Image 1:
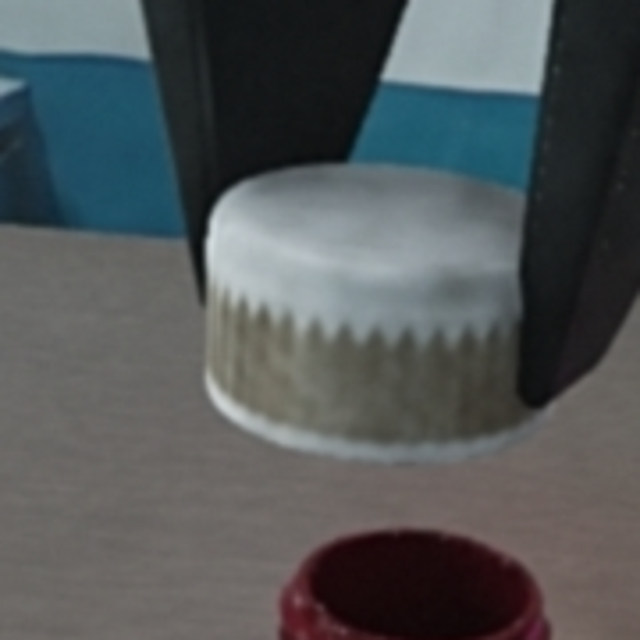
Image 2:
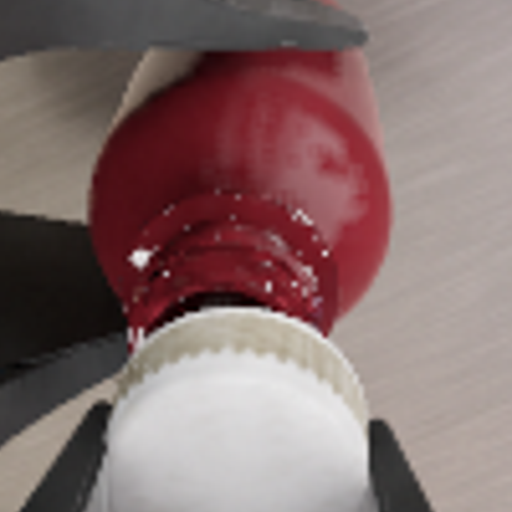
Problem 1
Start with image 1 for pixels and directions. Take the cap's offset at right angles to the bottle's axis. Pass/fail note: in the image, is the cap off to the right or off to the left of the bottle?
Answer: Off to the left

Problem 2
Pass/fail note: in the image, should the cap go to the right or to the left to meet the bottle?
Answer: To the right

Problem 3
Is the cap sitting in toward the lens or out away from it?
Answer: in

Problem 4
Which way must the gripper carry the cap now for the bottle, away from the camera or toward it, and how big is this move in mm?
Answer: Away from the camera, 2.1 mm.
